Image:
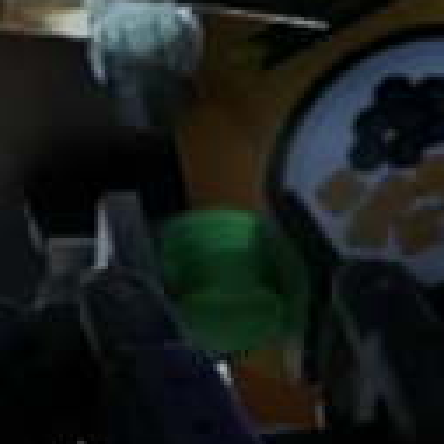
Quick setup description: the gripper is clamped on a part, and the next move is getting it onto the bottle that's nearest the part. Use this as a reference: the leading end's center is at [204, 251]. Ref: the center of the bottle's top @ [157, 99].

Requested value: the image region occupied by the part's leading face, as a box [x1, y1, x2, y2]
[136, 204, 270, 293]
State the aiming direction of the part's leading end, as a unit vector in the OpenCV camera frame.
[-0.08, -0.67, 0.74]
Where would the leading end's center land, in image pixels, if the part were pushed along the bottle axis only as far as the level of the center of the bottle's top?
[171, 106]
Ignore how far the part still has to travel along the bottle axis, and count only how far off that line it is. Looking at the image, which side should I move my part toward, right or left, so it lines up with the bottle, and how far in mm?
Left, 2.6 mm
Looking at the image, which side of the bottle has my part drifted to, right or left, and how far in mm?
Right, 2.6 mm
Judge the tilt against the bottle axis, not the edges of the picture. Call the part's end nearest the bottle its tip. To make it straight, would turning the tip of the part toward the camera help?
Yes
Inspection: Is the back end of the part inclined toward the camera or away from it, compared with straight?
The back end is inclined 5.1° toward the camera.
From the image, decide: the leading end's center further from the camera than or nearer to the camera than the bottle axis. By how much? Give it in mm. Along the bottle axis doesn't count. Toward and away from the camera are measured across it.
further, 3.2 mm
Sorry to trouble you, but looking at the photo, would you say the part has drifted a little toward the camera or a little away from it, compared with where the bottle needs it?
away
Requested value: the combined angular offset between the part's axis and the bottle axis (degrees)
5.1°
